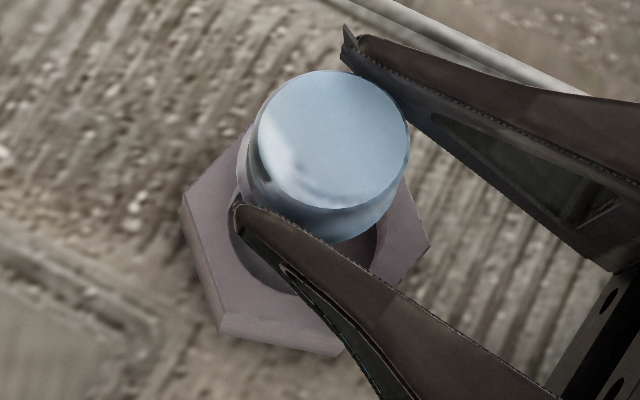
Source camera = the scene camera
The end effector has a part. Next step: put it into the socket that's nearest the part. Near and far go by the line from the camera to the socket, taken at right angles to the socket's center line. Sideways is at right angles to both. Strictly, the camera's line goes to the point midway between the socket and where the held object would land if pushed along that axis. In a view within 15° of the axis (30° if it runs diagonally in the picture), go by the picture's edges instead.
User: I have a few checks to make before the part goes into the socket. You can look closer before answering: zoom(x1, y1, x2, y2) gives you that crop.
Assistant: zoom(140, 20, 500, 380)
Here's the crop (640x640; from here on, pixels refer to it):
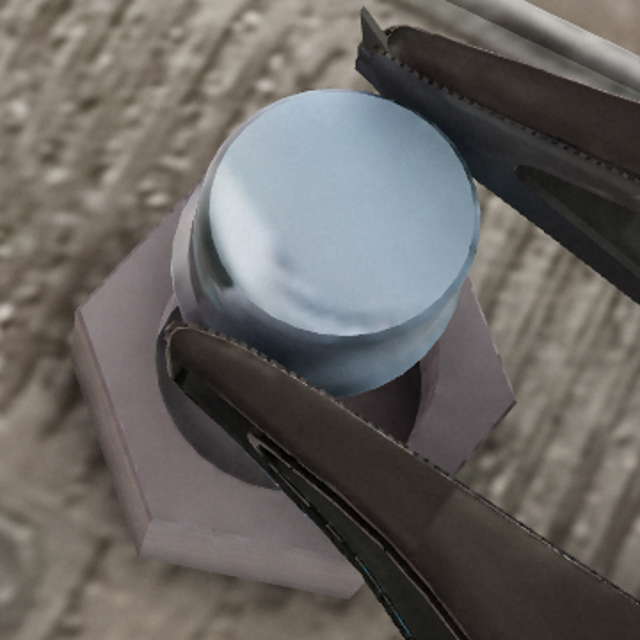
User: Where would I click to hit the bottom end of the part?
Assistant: (317, 264)
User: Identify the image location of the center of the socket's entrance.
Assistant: (299, 355)
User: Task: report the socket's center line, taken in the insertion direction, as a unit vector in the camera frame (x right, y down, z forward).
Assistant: [-0.14, 0.29, 0.95]
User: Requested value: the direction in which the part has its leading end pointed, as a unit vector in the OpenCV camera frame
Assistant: [-0.13, 0.31, 0.94]
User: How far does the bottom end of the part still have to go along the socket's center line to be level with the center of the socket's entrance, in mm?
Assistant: 19 mm
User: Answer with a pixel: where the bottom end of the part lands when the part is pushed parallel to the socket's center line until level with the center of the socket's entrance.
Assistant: (295, 312)
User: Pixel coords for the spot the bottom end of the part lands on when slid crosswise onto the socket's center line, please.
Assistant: (321, 309)
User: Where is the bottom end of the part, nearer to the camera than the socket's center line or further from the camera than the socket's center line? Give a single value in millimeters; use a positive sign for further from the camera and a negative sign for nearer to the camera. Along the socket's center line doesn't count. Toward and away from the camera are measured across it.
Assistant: 5
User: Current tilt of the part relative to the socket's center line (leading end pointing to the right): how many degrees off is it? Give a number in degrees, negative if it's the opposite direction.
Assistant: 1
